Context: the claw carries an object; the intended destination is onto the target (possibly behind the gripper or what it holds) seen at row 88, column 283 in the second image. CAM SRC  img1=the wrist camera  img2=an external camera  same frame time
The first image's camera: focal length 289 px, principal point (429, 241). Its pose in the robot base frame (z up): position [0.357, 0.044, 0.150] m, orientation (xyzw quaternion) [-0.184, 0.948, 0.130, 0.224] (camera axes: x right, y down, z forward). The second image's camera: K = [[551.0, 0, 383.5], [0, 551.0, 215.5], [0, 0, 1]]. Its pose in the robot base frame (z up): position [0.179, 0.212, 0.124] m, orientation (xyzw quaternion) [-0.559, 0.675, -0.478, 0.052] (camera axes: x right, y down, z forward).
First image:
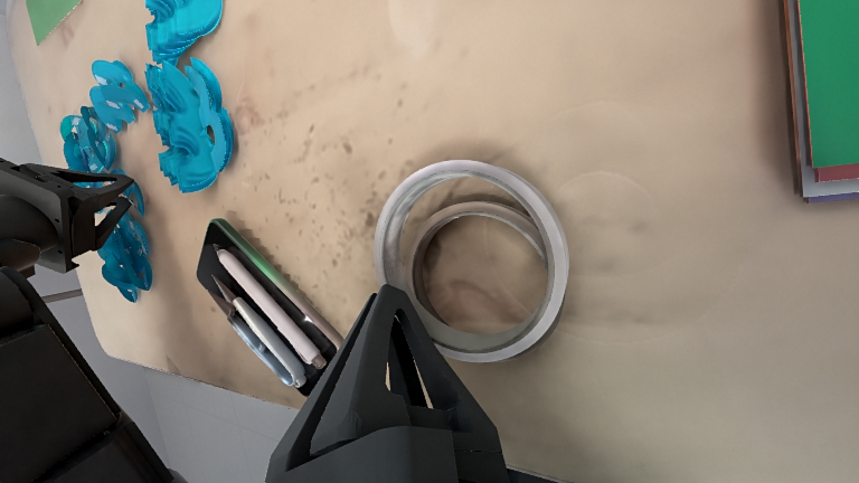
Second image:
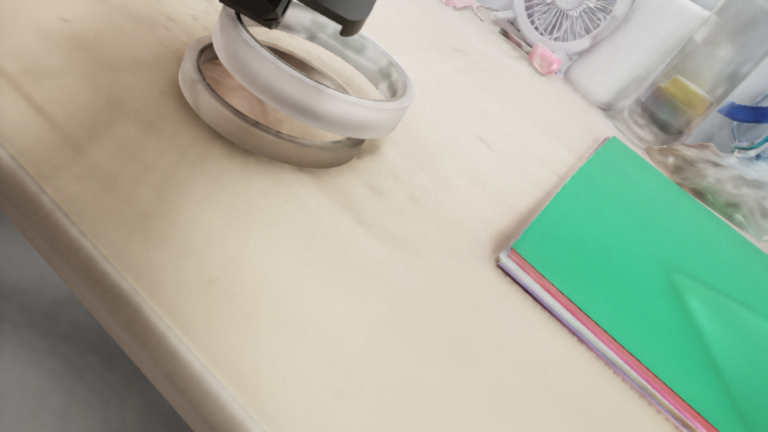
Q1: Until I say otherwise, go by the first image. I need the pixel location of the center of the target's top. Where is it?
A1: (474, 284)

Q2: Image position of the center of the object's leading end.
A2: (466, 258)

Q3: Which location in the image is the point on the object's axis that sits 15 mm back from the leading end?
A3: (455, 264)

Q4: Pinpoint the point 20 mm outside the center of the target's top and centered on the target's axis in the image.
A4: (459, 297)

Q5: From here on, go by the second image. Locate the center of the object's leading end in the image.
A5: (311, 75)

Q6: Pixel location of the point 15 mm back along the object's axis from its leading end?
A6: (324, 47)

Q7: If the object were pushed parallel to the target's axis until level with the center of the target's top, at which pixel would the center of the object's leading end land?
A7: (306, 86)

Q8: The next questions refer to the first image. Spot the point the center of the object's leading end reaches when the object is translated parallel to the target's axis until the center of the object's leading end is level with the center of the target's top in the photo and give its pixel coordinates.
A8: (470, 255)

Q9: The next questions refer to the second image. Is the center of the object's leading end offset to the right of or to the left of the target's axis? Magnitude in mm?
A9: Right, 8.9 mm

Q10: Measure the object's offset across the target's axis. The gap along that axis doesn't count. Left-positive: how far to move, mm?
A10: 8.9 mm

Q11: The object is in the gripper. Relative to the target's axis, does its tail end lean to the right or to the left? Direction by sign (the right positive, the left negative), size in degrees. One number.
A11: 0

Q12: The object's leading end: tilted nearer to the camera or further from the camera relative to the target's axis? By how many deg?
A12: Nearer, 1°

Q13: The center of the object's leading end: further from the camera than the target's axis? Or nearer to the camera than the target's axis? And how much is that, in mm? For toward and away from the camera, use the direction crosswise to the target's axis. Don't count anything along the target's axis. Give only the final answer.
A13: Further, 12.9 mm
